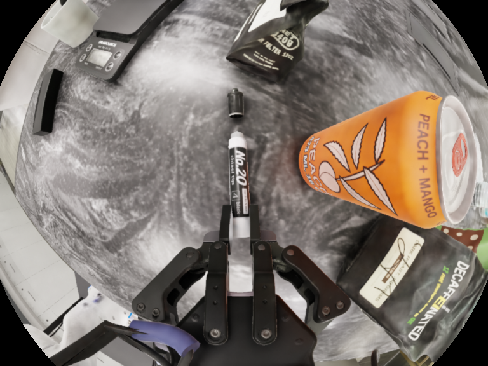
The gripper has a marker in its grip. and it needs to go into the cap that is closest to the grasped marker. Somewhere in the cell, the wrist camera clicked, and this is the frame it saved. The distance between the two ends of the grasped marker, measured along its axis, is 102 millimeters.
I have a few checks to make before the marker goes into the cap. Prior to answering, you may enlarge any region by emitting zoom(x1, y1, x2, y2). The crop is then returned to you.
zoom(180, 80, 280, 180)
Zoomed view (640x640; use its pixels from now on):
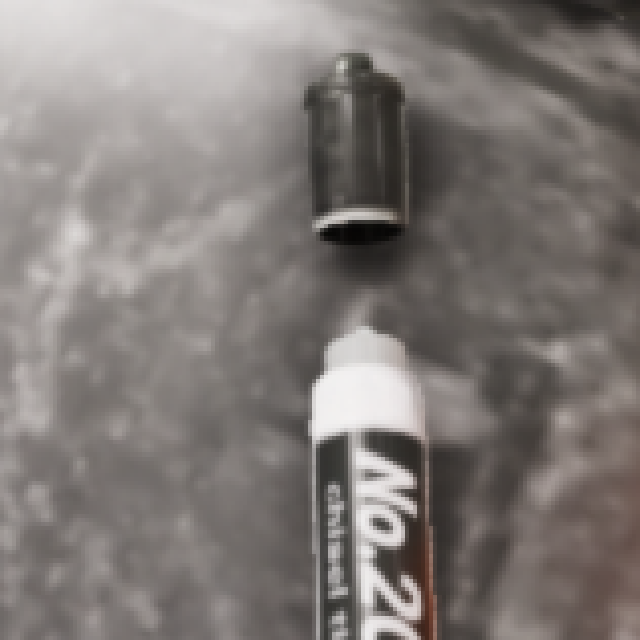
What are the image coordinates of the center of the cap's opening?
[360, 232]
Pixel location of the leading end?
[364, 328]
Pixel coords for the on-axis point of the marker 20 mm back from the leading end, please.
[369, 444]
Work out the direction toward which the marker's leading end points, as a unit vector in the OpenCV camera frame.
[-0.05, -0.98, 0.21]
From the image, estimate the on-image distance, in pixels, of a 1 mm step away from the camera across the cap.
1.7
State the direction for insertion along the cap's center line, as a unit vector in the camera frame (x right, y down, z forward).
[-0.05, -0.99, -0.09]
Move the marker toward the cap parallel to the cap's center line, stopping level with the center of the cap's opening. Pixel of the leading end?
[359, 233]
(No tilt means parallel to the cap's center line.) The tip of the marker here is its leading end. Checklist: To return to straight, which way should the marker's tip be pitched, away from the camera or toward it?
The tip should be pitched 17° toward the camera.
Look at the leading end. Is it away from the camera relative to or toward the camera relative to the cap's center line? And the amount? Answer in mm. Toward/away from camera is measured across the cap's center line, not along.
Can't tell exactly from this view: probably between 6.0 mm toward and 5.0 mm away. I'd look again from closer, or from another side.
